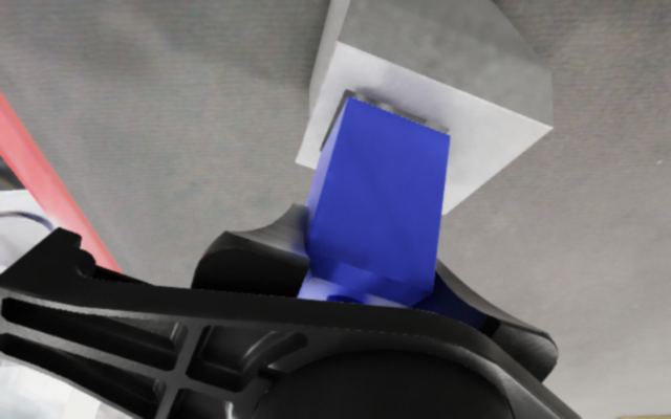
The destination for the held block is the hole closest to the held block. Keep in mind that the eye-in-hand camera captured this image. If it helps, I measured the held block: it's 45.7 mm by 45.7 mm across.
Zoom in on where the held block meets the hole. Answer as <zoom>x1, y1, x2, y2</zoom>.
<zoom>170, 0, 570, 400</zoom>
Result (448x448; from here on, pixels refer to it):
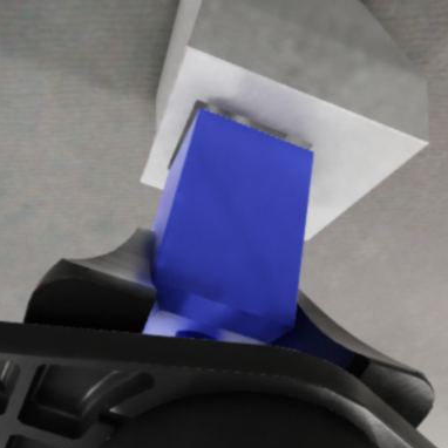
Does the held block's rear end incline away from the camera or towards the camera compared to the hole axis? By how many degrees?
away, 0.8°
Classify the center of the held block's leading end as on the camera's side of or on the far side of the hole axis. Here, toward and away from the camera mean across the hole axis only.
camera's side
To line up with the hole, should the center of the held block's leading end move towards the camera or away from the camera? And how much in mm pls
away, 3.2 mm
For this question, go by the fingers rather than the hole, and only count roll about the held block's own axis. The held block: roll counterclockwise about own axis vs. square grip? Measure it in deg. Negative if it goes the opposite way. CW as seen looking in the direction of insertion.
-0.5
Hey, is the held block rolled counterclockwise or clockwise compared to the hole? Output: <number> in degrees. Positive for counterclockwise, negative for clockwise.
-1.1
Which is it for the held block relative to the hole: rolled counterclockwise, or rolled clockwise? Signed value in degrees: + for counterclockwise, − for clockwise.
-1.1
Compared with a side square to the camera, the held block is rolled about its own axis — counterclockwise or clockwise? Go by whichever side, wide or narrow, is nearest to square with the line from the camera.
clockwise
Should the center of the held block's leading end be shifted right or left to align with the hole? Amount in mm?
left, 1.1 mm
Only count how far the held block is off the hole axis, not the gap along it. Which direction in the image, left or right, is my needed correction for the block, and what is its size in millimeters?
Left, 1.1 mm
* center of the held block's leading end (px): x=235, y=160
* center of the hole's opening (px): x=233, y=158
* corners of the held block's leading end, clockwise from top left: x=201, y=104, x=313, y=148, x=262, y=203, x=170, y=170
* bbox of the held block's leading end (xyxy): [170, 104, 313, 203]
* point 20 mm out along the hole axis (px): x=224, y=197
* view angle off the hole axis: 51.2°
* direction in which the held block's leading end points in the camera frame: [0.22, -0.86, 0.46]
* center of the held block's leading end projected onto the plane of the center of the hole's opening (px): x=237, y=153
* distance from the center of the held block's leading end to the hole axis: 3.4 mm
